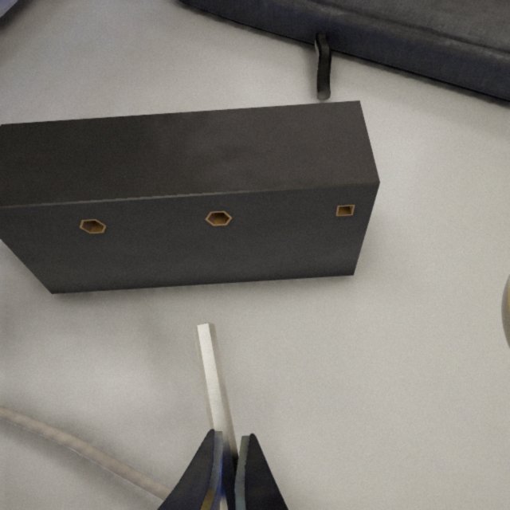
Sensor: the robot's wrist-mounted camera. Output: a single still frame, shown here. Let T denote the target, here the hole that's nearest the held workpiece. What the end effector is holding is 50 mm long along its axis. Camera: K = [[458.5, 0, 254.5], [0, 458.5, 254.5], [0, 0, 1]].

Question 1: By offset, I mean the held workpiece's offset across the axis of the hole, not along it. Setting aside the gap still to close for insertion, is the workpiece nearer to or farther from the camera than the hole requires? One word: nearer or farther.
farther
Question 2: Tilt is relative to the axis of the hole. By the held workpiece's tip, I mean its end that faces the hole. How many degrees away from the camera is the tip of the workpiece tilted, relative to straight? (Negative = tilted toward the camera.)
-8.8°
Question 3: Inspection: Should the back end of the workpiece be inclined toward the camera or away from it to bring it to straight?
The back end should be inclined 8.8° toward the camera.
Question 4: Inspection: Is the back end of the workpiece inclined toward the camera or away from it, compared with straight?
The back end is inclined 8.8° away from the camera.
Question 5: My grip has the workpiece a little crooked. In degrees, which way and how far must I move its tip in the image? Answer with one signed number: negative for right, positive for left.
-10.1°
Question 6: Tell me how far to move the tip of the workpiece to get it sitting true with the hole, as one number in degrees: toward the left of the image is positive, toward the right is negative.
-10.1°
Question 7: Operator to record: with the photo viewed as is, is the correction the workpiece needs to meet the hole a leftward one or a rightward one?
Rightward
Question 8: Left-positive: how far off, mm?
3.8 mm
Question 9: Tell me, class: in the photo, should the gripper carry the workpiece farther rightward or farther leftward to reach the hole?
It should carry it farther rightward.
